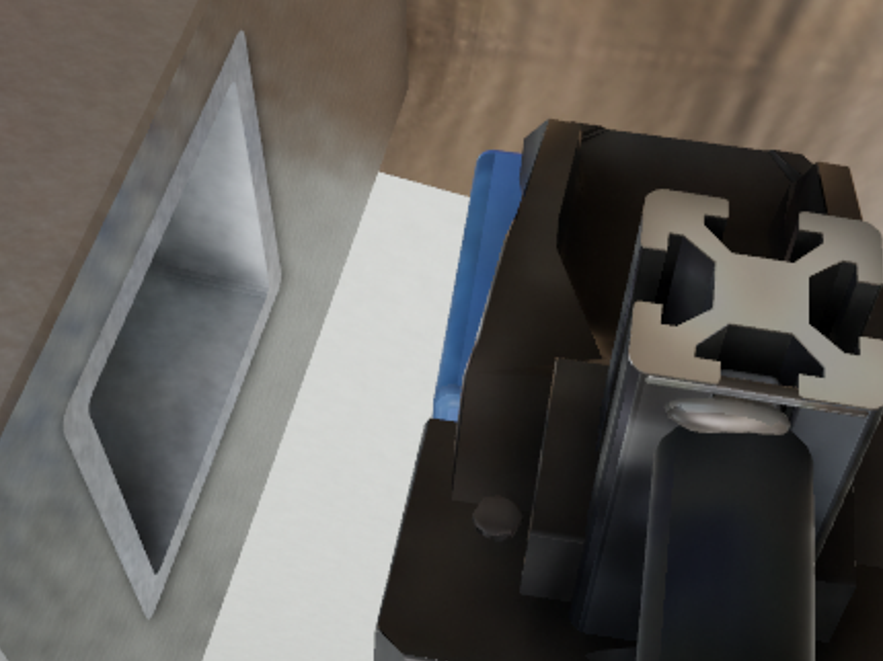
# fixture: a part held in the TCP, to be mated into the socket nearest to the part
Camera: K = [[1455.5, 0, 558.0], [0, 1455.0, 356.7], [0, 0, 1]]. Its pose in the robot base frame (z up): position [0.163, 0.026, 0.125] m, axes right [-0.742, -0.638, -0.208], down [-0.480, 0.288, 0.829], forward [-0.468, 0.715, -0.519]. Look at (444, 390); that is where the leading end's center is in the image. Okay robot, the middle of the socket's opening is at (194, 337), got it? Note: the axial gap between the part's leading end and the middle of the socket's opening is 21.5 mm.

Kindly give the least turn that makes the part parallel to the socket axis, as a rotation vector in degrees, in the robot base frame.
[-4, 5, 2]
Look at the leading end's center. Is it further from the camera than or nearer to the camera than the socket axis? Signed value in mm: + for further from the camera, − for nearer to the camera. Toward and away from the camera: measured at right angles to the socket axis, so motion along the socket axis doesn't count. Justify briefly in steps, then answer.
Leading end at (444, 390), socket at (194, 337)
Gap along the axis ≈ 21.5 mm
Pushed straight in, it lands at (193, 334)
Its miss has a component of 0.7 px nearer to the camera
Scale that way ≈ 3.54 px/mm
Offset = 0.7 / 3.54 = 0.2 mm
Answer: -0.2
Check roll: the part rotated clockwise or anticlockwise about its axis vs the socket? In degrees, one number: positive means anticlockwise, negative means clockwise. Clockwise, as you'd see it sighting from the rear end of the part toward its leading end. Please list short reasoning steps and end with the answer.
Across its leading end, its midline runs from (433, 505) to (458, 254)
Matched to the socket, that would run from (439, 469) to (451, 293)
So it's rolled about 16° clockwise
Answer: -16
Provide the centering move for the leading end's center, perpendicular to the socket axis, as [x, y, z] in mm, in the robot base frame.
[-0.2, 0.2, 0.1]
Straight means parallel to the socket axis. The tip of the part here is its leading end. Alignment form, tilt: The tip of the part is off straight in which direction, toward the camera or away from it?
The tip is off straight by 5° toward the camera.
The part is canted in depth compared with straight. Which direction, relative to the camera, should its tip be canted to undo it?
Away from the camera
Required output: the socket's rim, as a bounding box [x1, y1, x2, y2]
[86, 75, 270, 579]
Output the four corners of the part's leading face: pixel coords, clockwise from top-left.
(478, 141), (453, 388), (410, 644), (432, 393)
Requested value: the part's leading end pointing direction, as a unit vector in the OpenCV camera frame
[-0.99, -0.13, -0.04]
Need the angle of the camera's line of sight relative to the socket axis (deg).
73
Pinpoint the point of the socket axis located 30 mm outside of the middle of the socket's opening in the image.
(545, 415)
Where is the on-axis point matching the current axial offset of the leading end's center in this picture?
(444, 392)
